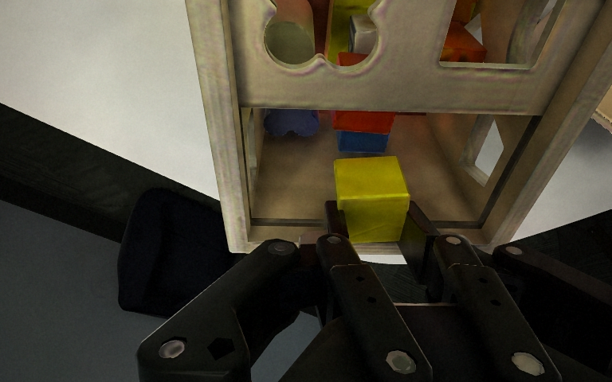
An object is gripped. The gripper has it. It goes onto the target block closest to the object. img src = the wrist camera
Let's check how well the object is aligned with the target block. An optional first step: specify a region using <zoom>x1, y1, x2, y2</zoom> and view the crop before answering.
<zoom>290, 70, 480, 260</zoom>
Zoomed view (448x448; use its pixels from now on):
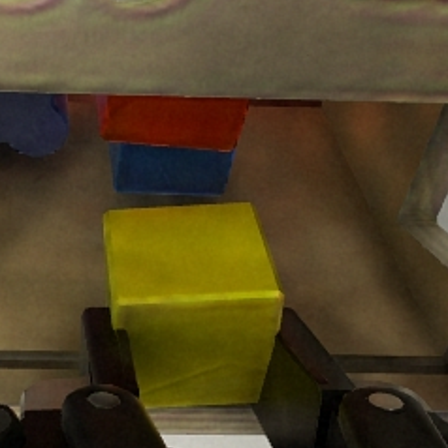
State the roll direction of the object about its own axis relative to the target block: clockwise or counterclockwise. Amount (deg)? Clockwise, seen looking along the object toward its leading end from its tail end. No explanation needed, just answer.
Counterclockwise, 7 degrees
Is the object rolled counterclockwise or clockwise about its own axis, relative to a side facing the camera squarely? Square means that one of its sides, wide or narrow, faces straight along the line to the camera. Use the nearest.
Clockwise
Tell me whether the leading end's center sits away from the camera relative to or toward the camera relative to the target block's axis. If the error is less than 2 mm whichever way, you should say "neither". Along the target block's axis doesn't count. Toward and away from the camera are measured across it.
Toward
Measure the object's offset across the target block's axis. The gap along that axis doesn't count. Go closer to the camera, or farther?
Farther.
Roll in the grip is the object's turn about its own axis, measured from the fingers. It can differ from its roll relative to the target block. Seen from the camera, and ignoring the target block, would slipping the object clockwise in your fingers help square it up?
Yes
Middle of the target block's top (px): x=178, y=149
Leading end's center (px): x=176, y=261
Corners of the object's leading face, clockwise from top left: x=102, y=208, x=255, y=199, x=242, y=308, x=105, y=315
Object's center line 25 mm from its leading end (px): x=192, y=346
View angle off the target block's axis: 34 degrees
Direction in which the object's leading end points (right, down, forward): [0.00, -0.66, 0.75]
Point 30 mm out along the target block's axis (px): x=195, y=222
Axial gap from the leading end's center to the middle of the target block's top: 45 mm
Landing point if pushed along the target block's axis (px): x=153, y=145
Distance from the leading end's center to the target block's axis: 6 mm
